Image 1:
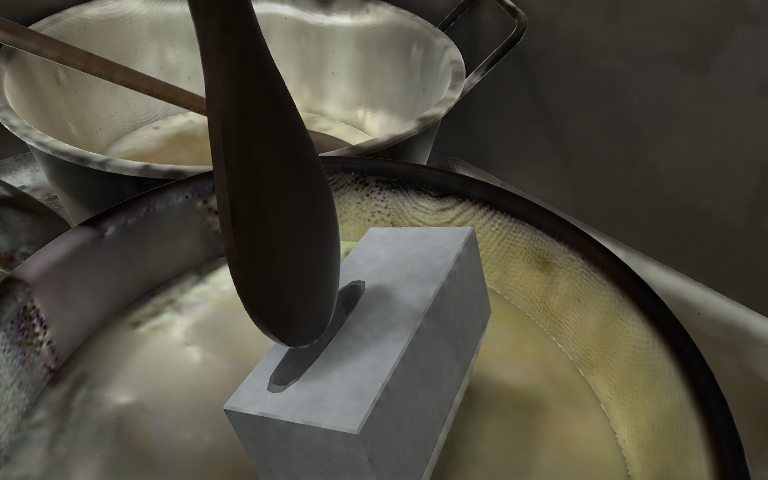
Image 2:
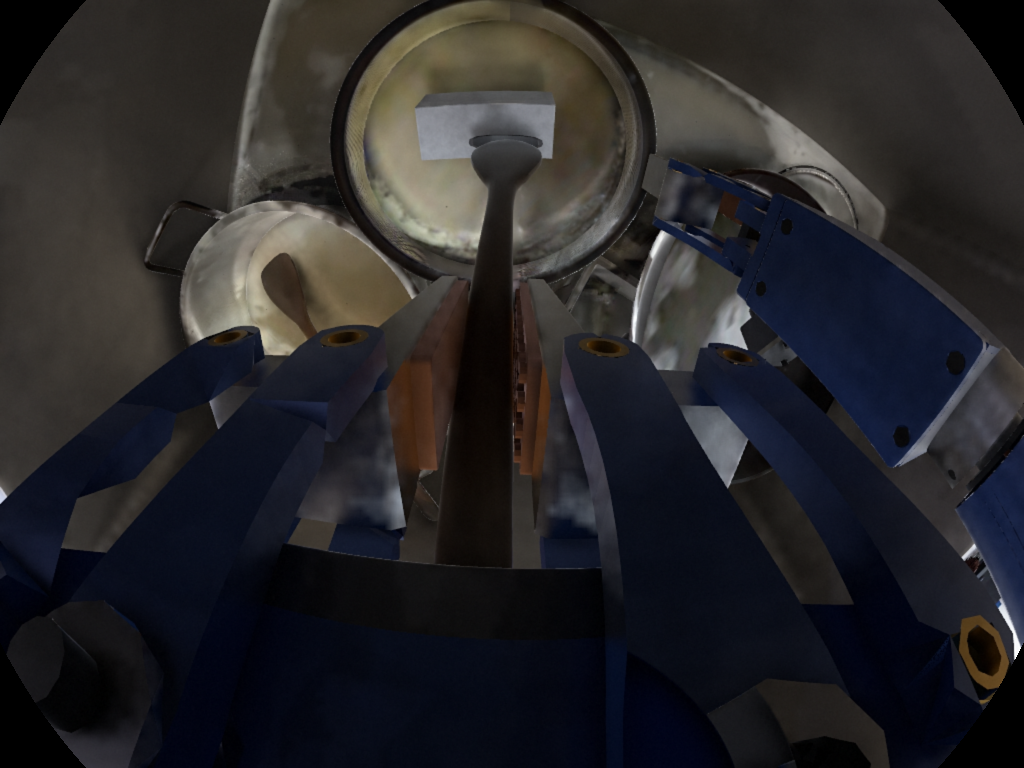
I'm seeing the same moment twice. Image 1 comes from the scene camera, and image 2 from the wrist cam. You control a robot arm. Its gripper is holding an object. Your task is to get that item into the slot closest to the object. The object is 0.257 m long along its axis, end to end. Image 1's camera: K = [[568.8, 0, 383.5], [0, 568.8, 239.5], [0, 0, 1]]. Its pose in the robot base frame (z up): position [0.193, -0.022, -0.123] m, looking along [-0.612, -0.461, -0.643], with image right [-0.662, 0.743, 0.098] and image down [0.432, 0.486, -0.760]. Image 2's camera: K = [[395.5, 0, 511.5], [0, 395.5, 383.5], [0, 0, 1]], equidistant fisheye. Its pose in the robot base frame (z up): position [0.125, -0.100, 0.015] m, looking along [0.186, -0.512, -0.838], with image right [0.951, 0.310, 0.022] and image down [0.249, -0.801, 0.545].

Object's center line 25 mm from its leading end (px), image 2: [507, 154]
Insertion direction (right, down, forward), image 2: [0.02, -0.83, 0.56]
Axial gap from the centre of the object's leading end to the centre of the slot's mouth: 0 mm
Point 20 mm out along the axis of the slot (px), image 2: [504, 154]
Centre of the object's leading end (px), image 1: [317, 333]
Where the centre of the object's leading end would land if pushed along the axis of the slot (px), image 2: [508, 142]
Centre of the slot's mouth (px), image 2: [505, 142]
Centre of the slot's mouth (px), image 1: [321, 330]
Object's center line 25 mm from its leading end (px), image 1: [292, 251]
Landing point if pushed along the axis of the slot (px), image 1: [317, 334]
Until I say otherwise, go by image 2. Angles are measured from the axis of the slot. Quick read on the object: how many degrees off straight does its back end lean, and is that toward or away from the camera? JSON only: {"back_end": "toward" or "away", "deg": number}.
{"back_end": "toward", "deg": 5}
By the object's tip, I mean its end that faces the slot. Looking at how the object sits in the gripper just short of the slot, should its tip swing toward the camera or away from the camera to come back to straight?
Its tip should swing 5° toward the camera.
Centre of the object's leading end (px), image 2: [508, 142]
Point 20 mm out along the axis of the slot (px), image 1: [296, 265]
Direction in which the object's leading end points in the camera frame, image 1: [0.18, 0.84, 0.51]
